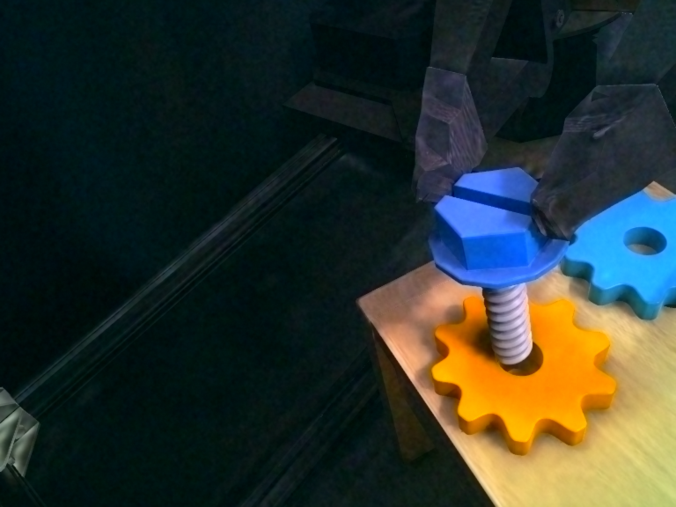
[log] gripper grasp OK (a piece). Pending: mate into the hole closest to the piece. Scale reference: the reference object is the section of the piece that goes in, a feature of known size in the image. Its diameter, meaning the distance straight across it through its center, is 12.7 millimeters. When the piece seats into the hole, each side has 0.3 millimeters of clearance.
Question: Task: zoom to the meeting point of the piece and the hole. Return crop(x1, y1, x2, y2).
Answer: crop(430, 240, 590, 400)
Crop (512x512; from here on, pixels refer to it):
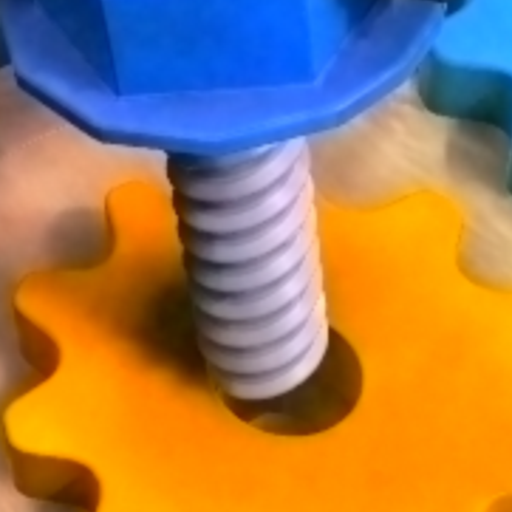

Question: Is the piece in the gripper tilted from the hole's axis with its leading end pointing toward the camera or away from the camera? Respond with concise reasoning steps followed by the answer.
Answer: If it were straight, the piece would be seen about 33° from end-on
It's seen about 36° from end-on
Its top leans 36 - 33 = 3° away from the camera, so its leading end points toward the camera
Answer: Toward

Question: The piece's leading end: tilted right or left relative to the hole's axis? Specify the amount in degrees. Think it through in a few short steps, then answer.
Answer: Leading end at (261, 358)
30 mm back along its center line: (230, 145)
If it were straight, that would be at (271, 159)
The difference has a component of 42.2 px left
At about 12.53 px/mm, that's 42.2 / 12.53 = 3.4 mm
Its top leans asin(3.4 / 30) = 7° that way, so its leading end points right
Answer: 7° right

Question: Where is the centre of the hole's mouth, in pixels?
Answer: (285, 372)

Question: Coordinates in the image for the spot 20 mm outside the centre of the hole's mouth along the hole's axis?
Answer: (294, 247)

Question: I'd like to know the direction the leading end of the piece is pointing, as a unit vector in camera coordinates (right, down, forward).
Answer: [0.29, 0.71, 0.64]

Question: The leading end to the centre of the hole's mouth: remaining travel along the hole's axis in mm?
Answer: 1.0 mm

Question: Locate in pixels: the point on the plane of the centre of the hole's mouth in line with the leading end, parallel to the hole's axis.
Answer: (261, 363)
